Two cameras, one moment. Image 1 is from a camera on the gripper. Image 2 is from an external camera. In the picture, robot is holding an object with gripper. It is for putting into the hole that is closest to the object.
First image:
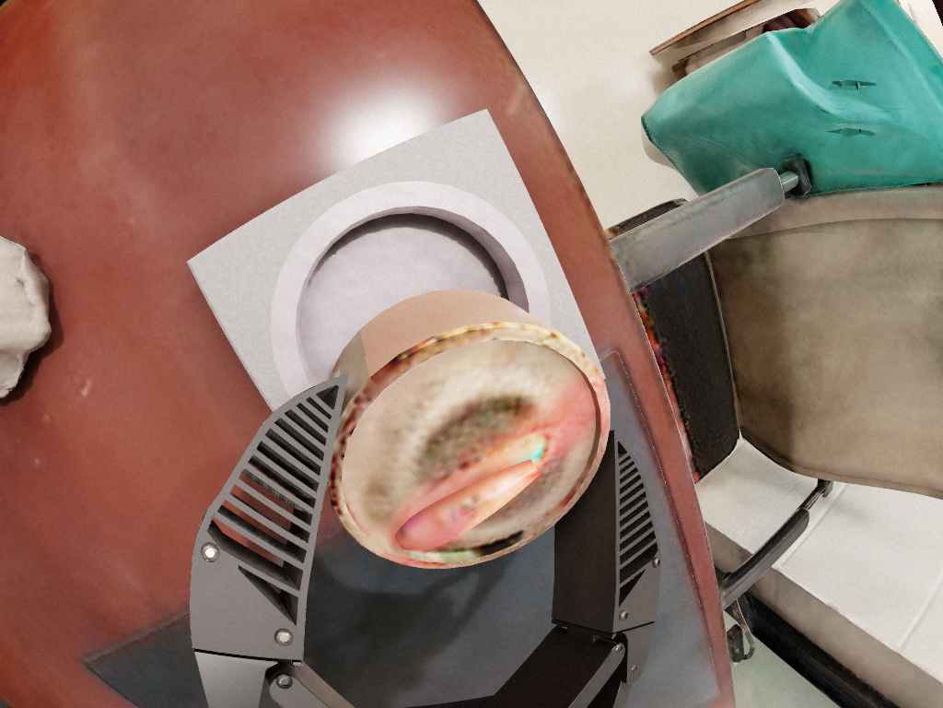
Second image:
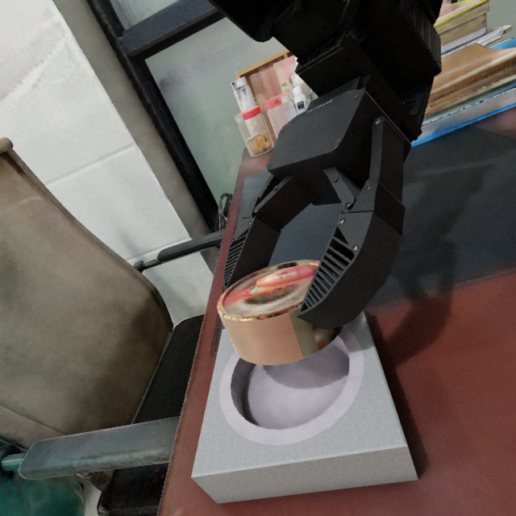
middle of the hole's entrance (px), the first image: (417, 328)
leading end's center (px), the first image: (447, 407)
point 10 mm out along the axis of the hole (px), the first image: (423, 332)
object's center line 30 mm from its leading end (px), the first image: (479, 464)
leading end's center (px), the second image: (288, 327)
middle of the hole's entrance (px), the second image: (287, 367)
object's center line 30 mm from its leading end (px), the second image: (275, 289)
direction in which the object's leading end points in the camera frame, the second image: [0.31, 0.90, 0.29]
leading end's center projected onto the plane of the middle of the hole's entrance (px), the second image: (292, 337)
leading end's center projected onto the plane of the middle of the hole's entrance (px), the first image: (440, 398)
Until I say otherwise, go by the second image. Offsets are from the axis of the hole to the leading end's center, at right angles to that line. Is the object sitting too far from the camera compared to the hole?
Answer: Yes
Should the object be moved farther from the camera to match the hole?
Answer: No
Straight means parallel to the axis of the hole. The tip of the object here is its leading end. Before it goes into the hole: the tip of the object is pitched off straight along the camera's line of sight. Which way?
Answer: Toward the lens
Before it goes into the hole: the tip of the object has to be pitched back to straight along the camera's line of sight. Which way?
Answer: Away from the lens
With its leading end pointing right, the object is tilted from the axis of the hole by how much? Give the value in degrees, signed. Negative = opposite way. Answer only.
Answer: -7
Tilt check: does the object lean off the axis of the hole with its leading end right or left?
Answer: left
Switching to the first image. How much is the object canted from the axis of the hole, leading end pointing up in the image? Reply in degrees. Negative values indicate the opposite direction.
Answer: 12
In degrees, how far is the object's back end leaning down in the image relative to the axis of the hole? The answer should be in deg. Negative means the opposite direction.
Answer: 12
